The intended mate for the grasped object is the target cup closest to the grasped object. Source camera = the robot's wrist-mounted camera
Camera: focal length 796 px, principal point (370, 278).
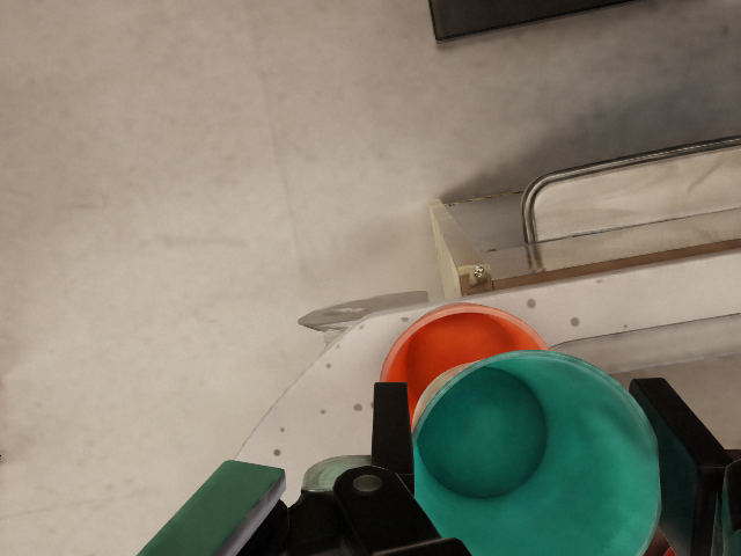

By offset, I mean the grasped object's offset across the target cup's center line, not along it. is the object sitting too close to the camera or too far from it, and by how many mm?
too close to the camera, 2.7 mm

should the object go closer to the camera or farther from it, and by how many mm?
farther from the camera, 2.7 mm

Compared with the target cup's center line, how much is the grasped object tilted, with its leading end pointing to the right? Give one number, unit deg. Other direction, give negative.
-7

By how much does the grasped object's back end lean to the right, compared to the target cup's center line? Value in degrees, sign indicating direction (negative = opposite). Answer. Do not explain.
7

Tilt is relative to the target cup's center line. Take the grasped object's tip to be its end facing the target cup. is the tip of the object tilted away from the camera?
yes

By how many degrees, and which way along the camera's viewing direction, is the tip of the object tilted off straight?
11° away from the camera

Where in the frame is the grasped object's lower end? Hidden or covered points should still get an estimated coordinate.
(480, 430)

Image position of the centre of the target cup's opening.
(469, 395)

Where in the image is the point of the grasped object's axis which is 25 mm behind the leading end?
(496, 445)

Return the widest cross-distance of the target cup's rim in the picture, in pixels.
170

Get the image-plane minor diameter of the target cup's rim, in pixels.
162

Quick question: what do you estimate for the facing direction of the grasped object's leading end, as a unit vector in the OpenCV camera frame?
[-0.02, 0.05, 1.00]

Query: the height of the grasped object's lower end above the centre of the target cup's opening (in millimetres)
41.0

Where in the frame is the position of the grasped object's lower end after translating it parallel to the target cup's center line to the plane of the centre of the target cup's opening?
(468, 387)

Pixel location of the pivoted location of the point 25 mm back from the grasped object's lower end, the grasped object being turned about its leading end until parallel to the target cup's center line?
(489, 466)

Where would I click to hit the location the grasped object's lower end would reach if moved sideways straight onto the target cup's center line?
(481, 440)
